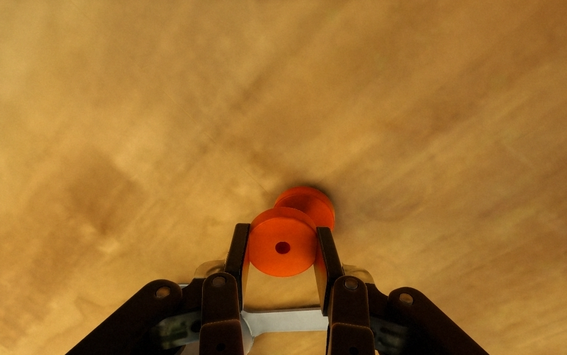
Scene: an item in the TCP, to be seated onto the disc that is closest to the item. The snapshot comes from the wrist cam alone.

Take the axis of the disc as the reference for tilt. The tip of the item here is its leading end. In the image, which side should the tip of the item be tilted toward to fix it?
Right
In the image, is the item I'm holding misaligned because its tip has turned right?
No
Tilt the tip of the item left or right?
Right
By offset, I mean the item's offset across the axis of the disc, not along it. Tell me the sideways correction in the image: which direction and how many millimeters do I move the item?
Right, 8.3 mm
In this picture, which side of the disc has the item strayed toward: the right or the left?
It has strayed toward the left.
